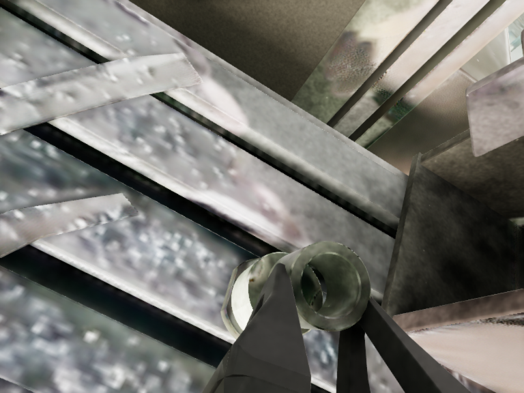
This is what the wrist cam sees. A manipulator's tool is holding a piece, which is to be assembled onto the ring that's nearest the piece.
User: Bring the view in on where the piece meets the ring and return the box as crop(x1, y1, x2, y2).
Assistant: crop(190, 190, 370, 370)
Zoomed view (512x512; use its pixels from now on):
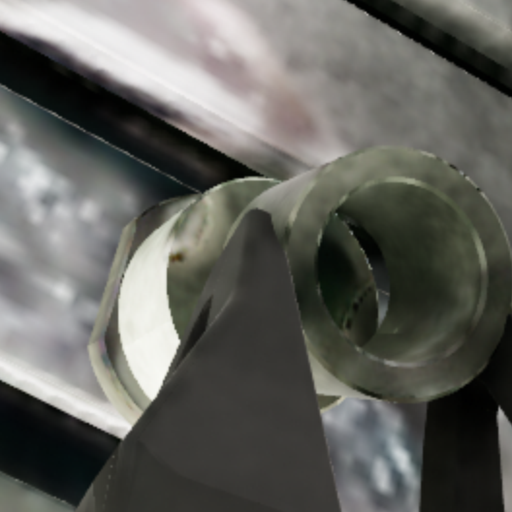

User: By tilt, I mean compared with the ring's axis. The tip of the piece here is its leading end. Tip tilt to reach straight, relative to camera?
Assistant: 15° toward the camera.

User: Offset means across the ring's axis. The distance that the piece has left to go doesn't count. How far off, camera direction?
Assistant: 4 mm too far from the camera.

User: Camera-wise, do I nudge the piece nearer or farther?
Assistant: nearer

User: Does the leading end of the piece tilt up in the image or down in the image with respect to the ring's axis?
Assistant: Up

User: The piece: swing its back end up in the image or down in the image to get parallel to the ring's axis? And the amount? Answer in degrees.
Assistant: Up, 6°

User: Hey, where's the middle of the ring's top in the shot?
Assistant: [276, 292]

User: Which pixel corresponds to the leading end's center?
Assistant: [319, 283]

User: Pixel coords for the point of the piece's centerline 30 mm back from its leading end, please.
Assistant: [394, 271]

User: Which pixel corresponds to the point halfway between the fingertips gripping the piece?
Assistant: [355, 274]

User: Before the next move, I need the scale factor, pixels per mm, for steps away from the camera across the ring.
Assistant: 5.2

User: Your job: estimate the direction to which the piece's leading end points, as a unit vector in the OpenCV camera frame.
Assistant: [-0.25, 0.27, 0.93]

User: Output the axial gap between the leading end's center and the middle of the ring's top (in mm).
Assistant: 7 mm

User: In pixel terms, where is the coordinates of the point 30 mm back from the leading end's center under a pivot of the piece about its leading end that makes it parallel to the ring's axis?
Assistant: [424, 227]

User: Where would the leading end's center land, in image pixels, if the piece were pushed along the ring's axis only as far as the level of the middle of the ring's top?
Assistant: [299, 293]

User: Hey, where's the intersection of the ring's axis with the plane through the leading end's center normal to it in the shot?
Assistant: [295, 281]
